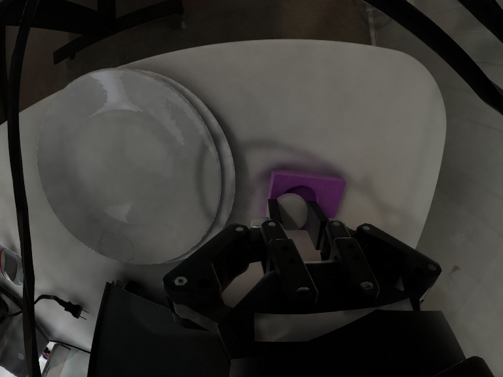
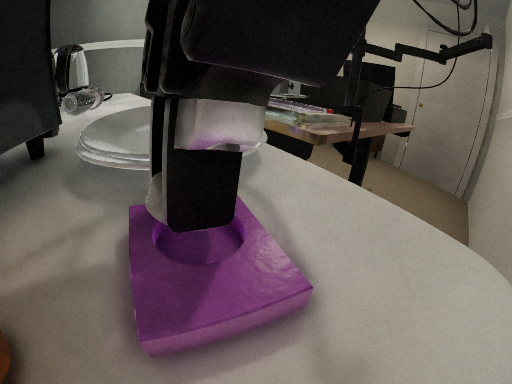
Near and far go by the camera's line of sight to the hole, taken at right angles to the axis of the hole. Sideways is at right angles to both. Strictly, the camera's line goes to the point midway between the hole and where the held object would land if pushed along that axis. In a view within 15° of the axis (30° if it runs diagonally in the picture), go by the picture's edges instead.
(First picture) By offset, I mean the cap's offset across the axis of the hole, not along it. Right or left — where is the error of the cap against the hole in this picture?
Left
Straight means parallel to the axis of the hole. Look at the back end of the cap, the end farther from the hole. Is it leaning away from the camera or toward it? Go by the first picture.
Toward it
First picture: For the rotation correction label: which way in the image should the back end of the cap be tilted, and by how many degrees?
Left, 8°
